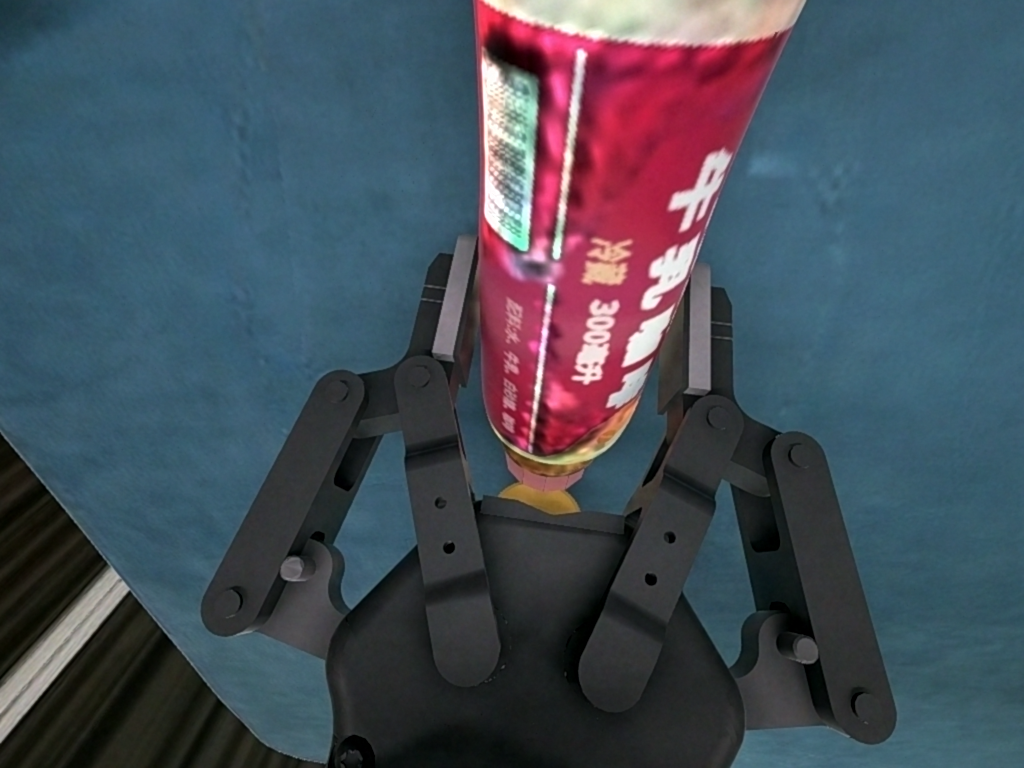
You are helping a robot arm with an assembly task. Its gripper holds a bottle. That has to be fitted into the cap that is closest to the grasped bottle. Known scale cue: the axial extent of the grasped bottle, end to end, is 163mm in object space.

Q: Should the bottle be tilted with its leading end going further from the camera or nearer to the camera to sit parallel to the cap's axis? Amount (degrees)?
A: 15° nearer

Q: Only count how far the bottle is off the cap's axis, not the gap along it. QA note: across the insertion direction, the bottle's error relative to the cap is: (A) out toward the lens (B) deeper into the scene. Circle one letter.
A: B

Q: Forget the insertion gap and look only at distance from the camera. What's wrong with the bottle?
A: Too far from the camera.

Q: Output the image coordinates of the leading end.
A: (545, 455)

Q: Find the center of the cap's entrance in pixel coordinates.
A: (537, 512)

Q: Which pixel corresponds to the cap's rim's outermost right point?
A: (577, 519)

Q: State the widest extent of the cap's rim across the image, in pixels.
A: 80

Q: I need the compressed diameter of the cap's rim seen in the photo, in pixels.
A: 62

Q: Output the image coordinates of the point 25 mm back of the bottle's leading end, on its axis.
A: (552, 418)

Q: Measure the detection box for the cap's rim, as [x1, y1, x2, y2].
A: [497, 482, 577, 545]

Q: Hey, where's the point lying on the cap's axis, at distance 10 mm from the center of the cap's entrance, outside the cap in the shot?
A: (539, 496)

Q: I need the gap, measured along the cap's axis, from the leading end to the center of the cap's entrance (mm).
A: 30

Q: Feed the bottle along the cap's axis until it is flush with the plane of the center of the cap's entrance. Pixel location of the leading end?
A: (538, 506)
